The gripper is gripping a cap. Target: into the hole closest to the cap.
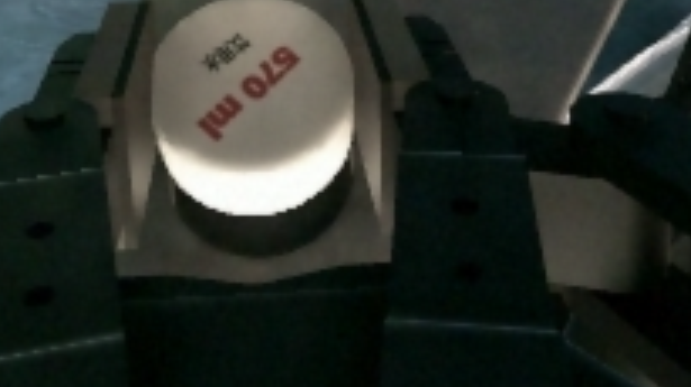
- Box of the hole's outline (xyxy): [167, 83, 353, 257]
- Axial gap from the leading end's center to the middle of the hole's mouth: 30.3 mm
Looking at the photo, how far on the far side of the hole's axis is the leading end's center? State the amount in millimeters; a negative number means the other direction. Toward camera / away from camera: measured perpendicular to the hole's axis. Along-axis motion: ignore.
-6.0
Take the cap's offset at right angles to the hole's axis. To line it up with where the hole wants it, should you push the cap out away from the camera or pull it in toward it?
Push out
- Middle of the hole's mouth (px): [260, 165]
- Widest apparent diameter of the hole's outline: 187 px
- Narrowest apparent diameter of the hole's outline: 174 px
